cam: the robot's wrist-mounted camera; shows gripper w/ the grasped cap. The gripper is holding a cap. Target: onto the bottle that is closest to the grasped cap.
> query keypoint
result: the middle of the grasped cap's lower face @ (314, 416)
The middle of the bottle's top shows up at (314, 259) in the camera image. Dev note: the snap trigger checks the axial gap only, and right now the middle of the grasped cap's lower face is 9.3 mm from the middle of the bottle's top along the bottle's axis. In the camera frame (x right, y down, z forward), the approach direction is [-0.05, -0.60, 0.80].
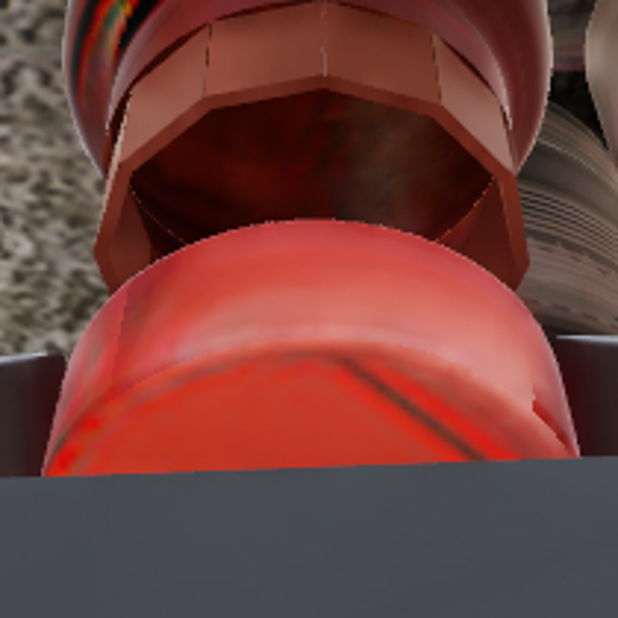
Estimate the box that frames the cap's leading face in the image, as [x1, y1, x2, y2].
[62, 213, 560, 582]
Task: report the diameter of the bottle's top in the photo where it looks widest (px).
431
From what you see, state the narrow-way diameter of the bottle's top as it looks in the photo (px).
328
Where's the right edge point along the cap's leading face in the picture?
(562, 411)
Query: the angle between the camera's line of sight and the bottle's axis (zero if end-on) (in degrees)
40
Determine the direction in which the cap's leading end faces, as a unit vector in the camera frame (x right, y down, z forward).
[-0.05, -0.55, 0.83]
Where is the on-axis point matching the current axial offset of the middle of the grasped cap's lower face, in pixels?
(315, 327)
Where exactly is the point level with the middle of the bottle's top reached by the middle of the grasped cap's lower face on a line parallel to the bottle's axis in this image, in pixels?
(313, 347)
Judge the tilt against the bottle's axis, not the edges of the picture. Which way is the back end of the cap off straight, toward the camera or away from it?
Toward the camera, by 3°.
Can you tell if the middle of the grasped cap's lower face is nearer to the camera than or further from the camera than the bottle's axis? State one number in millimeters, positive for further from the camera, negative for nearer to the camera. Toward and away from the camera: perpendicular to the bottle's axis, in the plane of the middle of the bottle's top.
11
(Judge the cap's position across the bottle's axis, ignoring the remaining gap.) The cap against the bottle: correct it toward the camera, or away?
toward the camera
